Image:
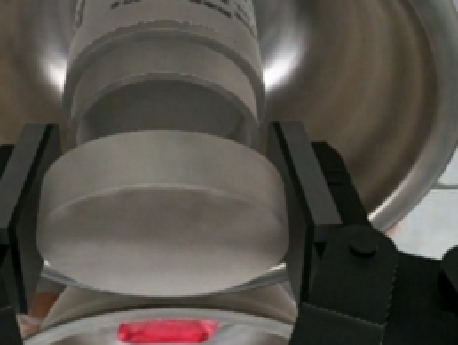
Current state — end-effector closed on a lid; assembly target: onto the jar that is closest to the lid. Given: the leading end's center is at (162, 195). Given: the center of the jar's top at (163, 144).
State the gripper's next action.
Swing the lid's rear end 11 deg toward the viewer, pivoting on its leading end. Shift the lid 1.8 mm toward the viewer. Then push it straight on.
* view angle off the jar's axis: 47 deg
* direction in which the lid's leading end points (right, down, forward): [0.00, -0.78, 0.63]
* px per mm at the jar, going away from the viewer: 3.1
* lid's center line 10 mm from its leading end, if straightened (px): (162, 234)
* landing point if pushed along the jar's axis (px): (163, 149)
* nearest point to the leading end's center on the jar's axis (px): (163, 189)
